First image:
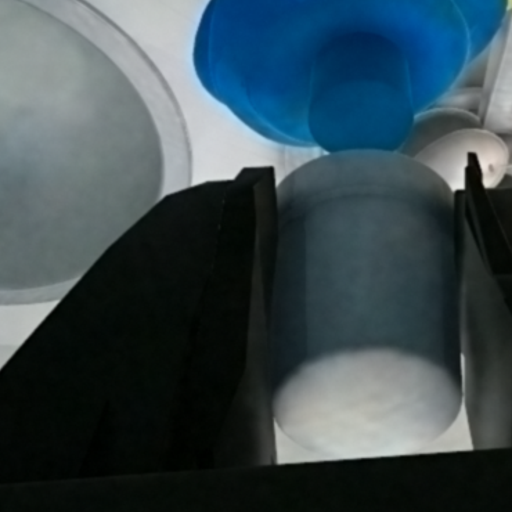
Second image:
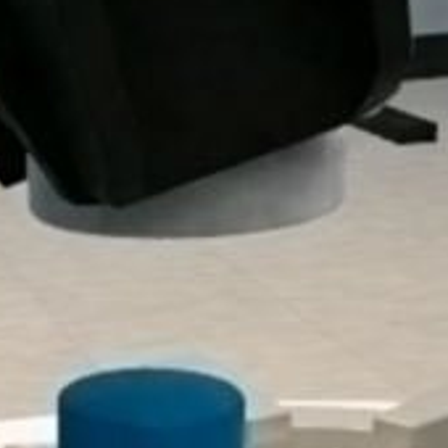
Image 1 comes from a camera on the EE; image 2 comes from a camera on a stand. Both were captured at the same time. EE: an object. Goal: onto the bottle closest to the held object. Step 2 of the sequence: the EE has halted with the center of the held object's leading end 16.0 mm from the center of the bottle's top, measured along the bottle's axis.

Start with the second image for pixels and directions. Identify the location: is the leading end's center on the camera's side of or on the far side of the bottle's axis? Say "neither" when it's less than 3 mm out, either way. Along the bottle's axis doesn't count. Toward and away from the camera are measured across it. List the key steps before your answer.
The second image: leading end at (183, 205), bottle at (149, 393)
The first image: leading end at (362, 221), bottle at (360, 122)
Let g be the gap along the axis, d the offset away from the second image's camera, and s the offset to the right in the second image
s ≈ 2.6 mm
In the second image it looks 15.5 mm out along the axis: 0.95 g + 0.32 d = 15.5
In the first image it looks -0.2 mm across the axis (right is positive): 0.93 d - 0.37 s = -0.2
Solving: g = 16.0 mm, d = 0.8 mm
So: neither

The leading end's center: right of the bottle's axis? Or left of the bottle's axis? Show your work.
Leading end at (183, 205), bottle at (149, 393)
Gap along the axis ≈ 16.0 mm
Pushed straight on, it lands at (181, 390)
Its miss has a component of 31.7 px right
Scale that way ≈ 12.25 px/mm
Offset = 31.7 / 12.25 = 2.6 mm
So: right

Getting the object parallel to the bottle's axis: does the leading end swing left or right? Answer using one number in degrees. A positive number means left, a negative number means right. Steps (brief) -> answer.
Leading end at (183, 205)
10 mm back along its center line: (182, 82)
If it were straight, that would be at (184, 82)
The difference has a component of 1.7 px left
At about 13.04 px/mm, that's 1.7 / 13.04 = 0.1 mm
Its back end leans asin(0.1 / 10) = 1° that way, so its leading end points right
So: 1
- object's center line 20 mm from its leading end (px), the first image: (366, 370)
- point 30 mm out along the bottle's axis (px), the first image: (365, 303)
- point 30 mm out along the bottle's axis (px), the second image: (151, 35)
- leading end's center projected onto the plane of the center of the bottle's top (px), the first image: (360, 137)

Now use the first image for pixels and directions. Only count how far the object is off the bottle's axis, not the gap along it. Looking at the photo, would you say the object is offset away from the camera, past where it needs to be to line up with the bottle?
Yes

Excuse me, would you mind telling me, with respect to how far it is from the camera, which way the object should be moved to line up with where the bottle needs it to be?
Nearer the camera
